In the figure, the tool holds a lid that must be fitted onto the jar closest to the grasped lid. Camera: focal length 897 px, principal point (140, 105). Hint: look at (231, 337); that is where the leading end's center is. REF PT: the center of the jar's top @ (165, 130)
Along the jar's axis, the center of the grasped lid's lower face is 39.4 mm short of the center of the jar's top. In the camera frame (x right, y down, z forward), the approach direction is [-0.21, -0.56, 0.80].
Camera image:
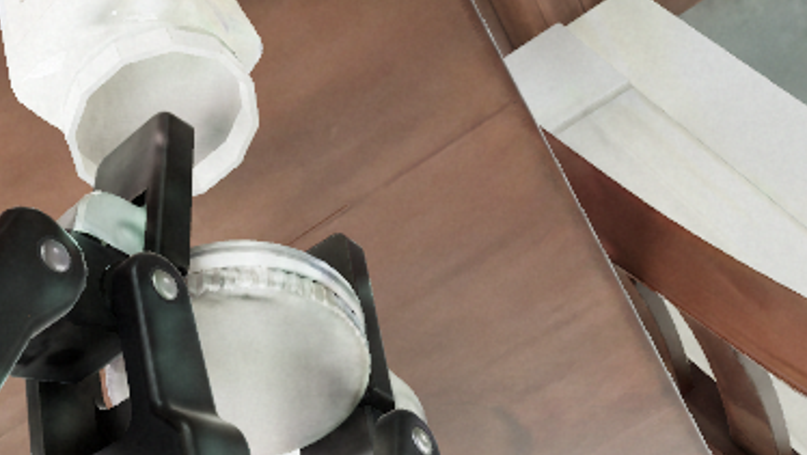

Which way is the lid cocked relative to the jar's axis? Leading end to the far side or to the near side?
Far side
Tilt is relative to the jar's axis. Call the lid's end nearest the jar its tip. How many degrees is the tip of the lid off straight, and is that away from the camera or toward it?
6°, away from the camera
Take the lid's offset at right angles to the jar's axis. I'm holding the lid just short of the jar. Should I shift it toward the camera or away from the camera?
I should shift it toward the camera.
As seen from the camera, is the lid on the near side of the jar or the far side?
far
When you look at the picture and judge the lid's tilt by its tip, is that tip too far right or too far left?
The tip is too far right.
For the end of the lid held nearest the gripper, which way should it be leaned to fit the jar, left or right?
right
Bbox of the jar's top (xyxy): [69, 45, 258, 205]
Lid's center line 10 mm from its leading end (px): (237, 383)
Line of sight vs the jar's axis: 39°
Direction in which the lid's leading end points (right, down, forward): [-0.01, -0.54, 0.84]
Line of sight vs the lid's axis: 47°
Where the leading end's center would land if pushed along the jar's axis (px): (175, 190)
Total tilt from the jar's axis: 12°
